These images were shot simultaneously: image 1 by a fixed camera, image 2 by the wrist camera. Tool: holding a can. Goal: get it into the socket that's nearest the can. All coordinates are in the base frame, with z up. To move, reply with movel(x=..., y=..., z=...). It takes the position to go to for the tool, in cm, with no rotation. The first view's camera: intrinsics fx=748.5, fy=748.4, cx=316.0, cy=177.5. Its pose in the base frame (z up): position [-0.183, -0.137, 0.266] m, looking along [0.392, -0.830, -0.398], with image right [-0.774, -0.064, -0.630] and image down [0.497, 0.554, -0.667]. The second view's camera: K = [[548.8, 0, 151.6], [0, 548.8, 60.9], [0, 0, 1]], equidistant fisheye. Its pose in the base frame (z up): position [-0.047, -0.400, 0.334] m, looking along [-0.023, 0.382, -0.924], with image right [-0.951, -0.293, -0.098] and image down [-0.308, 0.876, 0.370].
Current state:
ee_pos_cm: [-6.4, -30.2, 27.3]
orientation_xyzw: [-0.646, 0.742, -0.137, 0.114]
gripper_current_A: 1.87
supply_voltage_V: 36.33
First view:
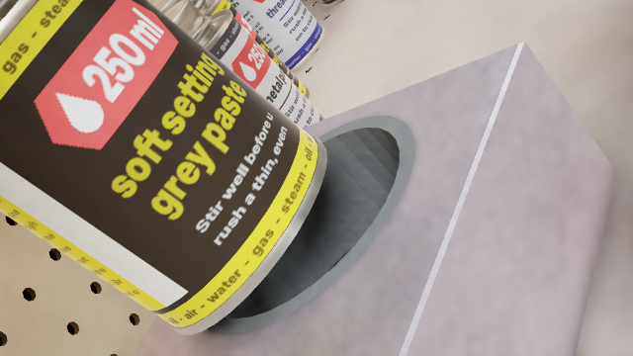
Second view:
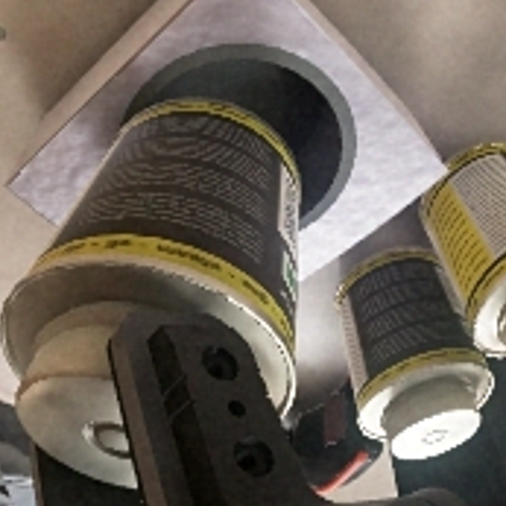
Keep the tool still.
movel(x=-6.4, y=-30.2, z=27.3)
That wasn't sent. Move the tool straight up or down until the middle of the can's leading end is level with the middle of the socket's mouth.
movel(x=-6.4, y=-30.2, z=26.4)
